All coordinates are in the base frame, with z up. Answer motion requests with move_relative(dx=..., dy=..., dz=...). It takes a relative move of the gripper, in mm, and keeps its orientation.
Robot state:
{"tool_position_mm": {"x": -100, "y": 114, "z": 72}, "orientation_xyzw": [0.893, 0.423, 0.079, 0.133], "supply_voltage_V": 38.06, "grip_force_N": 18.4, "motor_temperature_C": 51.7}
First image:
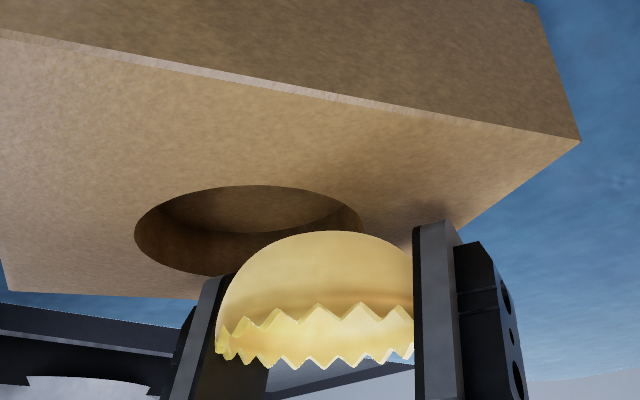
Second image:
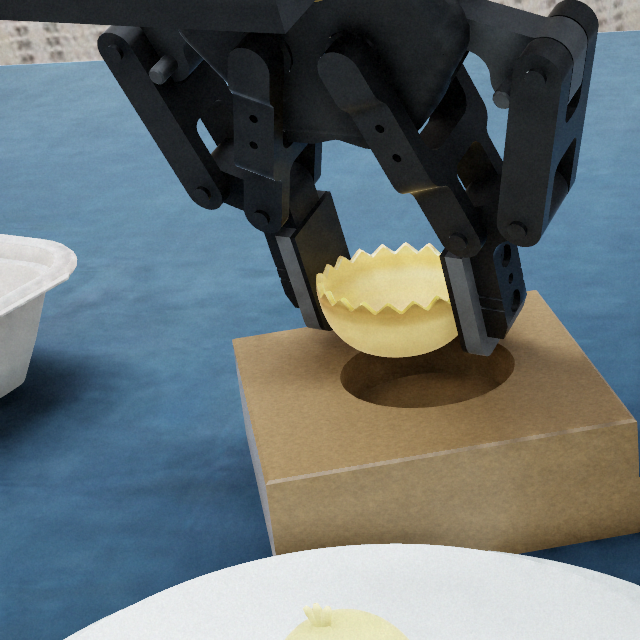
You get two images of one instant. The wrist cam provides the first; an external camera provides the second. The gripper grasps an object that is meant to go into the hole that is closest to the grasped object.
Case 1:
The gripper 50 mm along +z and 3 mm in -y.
move_relative(dx=0, dy=-3, dz=50)

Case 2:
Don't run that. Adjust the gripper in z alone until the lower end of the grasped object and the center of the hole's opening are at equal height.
move_relative(dx=0, dy=0, dz=-3)
